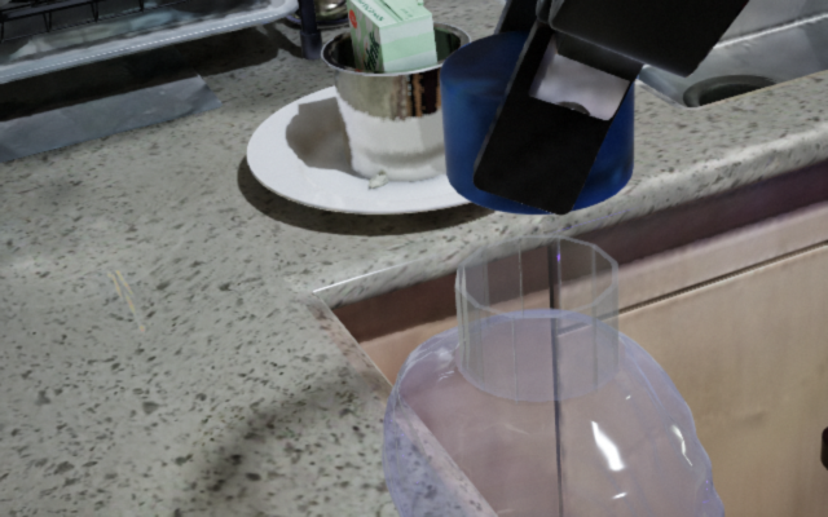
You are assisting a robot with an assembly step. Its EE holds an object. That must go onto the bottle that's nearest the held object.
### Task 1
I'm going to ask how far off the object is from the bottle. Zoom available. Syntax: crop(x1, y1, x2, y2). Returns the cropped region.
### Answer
crop(370, 80, 670, 380)
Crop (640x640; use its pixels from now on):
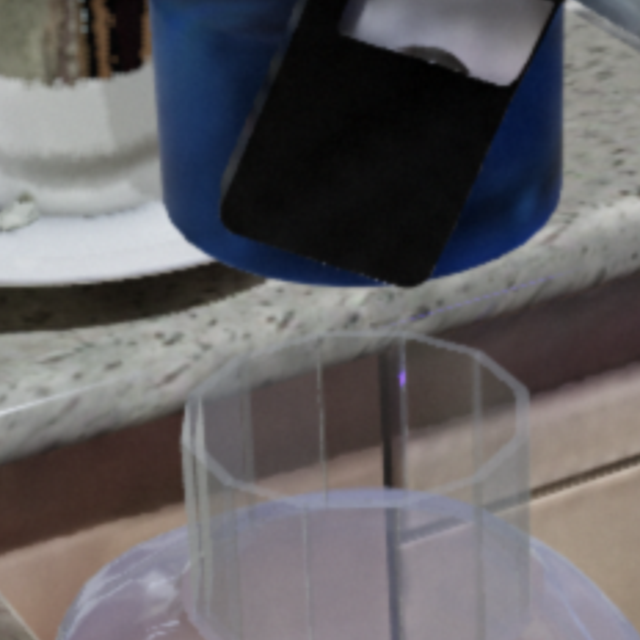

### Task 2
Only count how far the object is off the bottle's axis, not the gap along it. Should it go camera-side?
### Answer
Yes.

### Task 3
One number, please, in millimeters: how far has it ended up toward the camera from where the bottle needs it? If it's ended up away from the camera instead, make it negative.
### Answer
-19.8 mm

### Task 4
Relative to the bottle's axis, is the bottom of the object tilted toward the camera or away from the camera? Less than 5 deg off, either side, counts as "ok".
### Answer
ok

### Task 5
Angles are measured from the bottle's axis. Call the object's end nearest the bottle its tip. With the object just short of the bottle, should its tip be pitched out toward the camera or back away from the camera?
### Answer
Out toward the camera
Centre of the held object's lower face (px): (361, 197)
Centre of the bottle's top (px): (354, 415)
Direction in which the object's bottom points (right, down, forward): [0.07, 0.85, 0.52]
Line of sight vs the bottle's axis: 59 deg
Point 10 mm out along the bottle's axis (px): (350, 330)
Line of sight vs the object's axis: 62 deg
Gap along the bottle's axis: 14.9 mm
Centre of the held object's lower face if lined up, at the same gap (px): (348, 287)
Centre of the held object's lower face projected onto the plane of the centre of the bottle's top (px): (366, 320)
